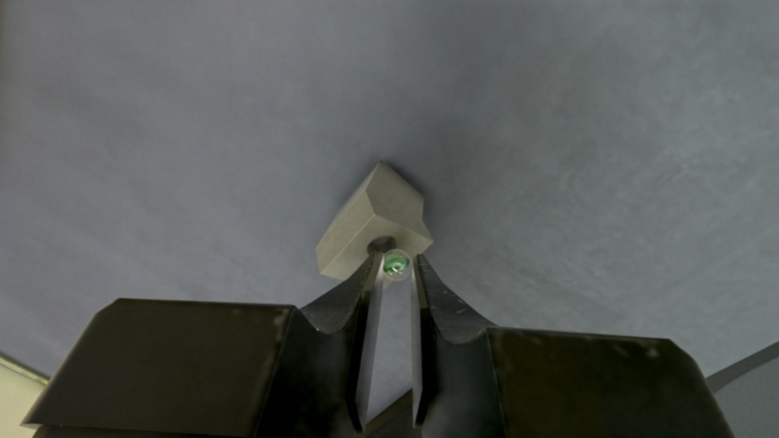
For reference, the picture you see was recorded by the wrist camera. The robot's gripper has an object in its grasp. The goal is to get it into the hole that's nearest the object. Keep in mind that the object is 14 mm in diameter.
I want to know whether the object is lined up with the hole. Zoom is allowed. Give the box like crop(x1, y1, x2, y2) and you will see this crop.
crop(330, 190, 430, 290)
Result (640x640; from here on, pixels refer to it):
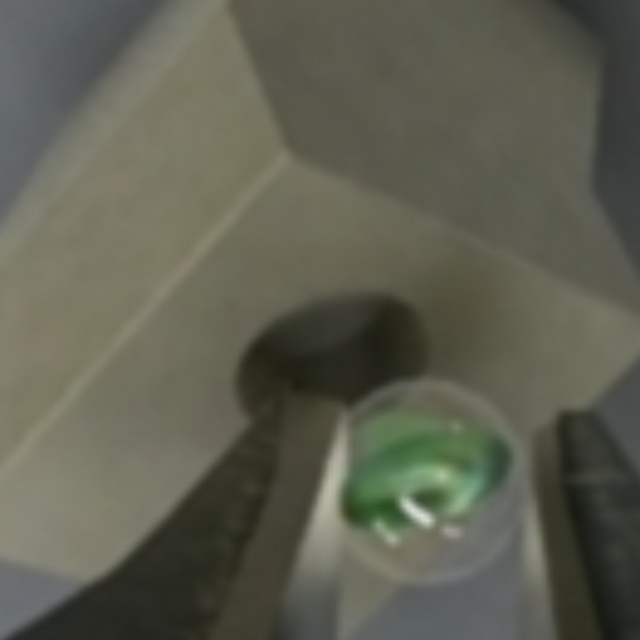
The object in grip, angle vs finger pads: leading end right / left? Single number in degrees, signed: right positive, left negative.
-20
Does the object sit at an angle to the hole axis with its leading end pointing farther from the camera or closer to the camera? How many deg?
Closer, 9°
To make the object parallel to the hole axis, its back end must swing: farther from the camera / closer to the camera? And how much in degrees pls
Closer, 9°
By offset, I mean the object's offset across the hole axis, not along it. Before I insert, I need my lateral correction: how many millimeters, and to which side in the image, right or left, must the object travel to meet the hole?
3.3 mm, left
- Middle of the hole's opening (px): x=334, y=366
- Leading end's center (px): x=396, y=398
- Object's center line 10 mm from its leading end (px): x=437, y=518
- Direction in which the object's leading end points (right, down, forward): [-0.28, -0.77, 0.58]
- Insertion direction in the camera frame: [-0.29, -0.65, 0.70]
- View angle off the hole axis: 49°
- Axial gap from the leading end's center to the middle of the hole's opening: 4.5 mm
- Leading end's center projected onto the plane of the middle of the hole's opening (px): x=378, y=353
